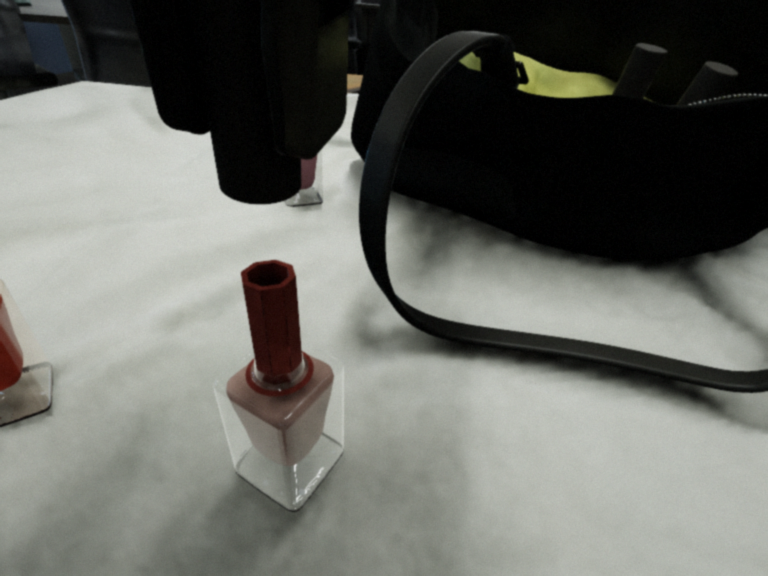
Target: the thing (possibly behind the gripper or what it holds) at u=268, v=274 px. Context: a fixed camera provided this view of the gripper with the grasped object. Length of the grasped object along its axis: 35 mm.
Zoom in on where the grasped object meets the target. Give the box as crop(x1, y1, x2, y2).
crop(80, 0, 480, 400)
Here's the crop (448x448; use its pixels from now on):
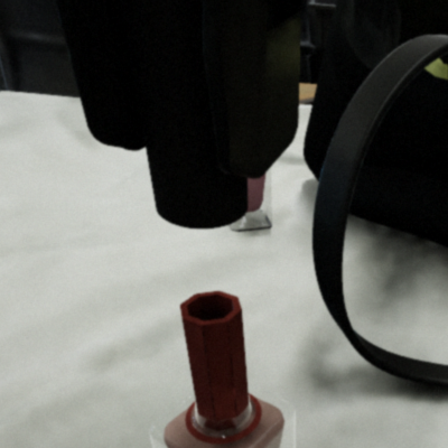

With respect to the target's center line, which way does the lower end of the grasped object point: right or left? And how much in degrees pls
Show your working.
Lower end at (203, 206)
30 mm back along its center line: (185, 23)
If it were straight, that would be at (181, 19)
The difference has a component of 4.0 px right
At about 6.96 px/mm, that's 4.0 / 6.96 = 0.6 mm
Its rear end leans asin(0.6 / 30) = 1° that way, so its lower end points left
Answer: left, 1°

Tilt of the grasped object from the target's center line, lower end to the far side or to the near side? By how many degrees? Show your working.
If it were straight, the grasped object would be seen about 68° from end-on
It's seen about 61° from end-on
Its rear end leans 68 - 61 = 7° to the near side, so its lower end points to the far side
Answer: far side, 7°

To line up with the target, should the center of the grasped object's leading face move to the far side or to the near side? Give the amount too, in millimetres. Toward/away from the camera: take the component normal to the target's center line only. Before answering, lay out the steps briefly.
Lower end at (203, 206), target at (210, 307)
Gap along the axis ≈ 19.9 mm
Pushed straight on, it lands at (213, 294)
Its miss has a component of 12.3 px to the far side
Scale that way ≈ 2.58 px/mm
Offset = 12.3 / 2.58 = 4.8 mm
Answer: near side, 4.8 mm
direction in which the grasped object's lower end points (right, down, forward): [-0.11, 0.74, 0.67]
